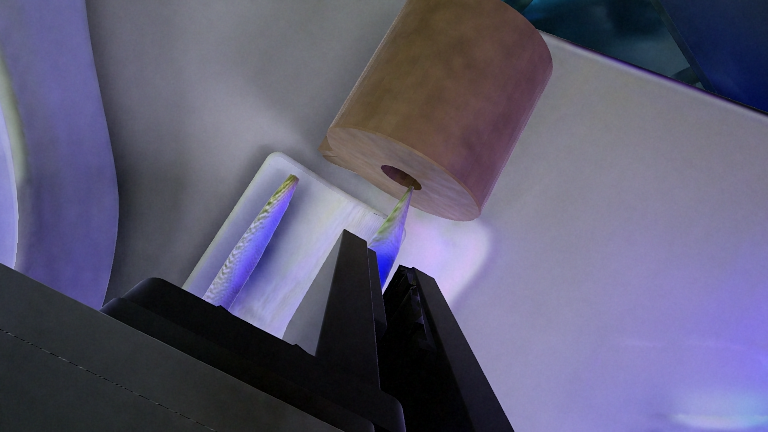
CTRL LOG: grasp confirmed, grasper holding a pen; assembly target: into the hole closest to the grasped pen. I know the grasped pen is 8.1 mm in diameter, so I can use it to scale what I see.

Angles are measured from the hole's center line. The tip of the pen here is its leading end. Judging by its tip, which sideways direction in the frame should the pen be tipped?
Right

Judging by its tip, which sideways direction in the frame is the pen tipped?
Left

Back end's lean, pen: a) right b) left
a

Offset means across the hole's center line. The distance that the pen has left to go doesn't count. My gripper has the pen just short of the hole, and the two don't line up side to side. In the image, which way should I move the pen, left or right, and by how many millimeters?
Left, 4 mm

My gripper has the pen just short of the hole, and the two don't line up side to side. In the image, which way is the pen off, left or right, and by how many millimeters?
Right, 4 mm

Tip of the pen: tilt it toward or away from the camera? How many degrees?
Toward, 15°

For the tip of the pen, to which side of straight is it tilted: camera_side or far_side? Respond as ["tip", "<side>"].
["tip", "far_side"]

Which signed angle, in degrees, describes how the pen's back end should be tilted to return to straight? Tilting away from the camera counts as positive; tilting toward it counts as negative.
+15°
